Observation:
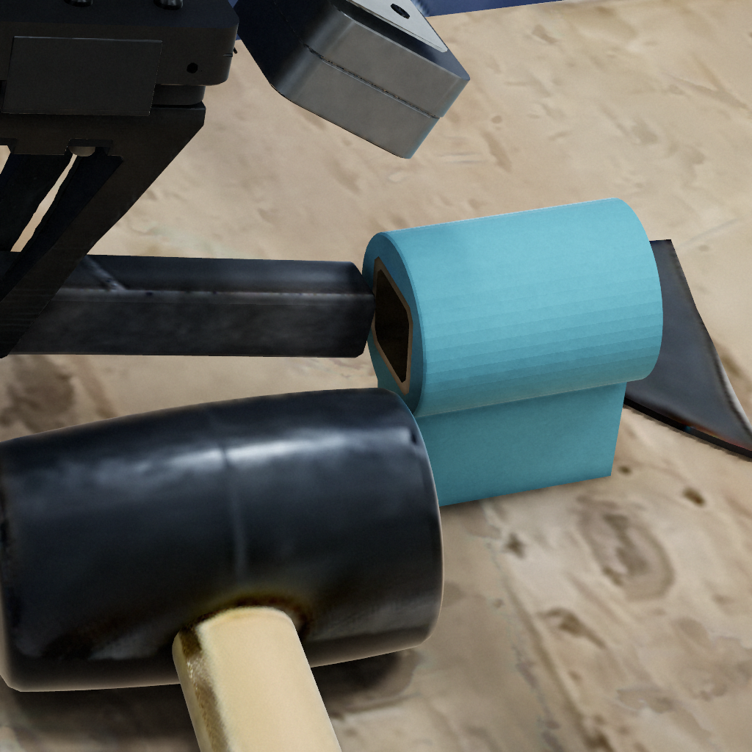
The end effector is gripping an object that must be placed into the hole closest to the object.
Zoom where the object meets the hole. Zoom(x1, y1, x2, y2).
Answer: zoom(40, 80, 460, 500)
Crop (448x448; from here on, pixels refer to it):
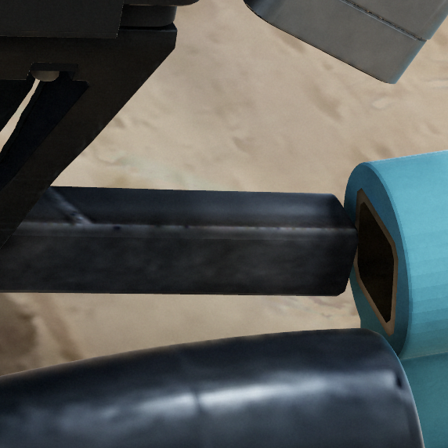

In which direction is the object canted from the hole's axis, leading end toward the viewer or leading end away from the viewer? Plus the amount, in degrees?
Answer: 7.1 deg away

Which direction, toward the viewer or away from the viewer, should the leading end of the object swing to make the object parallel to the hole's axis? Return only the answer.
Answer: Toward

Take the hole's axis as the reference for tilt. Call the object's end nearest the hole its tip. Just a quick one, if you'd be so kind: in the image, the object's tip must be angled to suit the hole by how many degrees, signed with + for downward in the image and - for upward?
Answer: -8.9°

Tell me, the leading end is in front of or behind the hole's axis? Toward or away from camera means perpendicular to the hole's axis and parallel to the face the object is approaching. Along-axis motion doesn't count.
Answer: Behind

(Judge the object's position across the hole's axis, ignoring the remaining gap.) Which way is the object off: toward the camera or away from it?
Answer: Away from the camera, 12.3 mm.
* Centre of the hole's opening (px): x=375, y=262
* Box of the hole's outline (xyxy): [356, 195, 395, 330]
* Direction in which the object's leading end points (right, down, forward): [0.91, 0.00, 0.40]
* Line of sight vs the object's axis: 66.5 deg
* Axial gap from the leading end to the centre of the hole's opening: 3.7 mm
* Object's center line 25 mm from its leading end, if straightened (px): x=233, y=261
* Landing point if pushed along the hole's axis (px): x=355, y=242
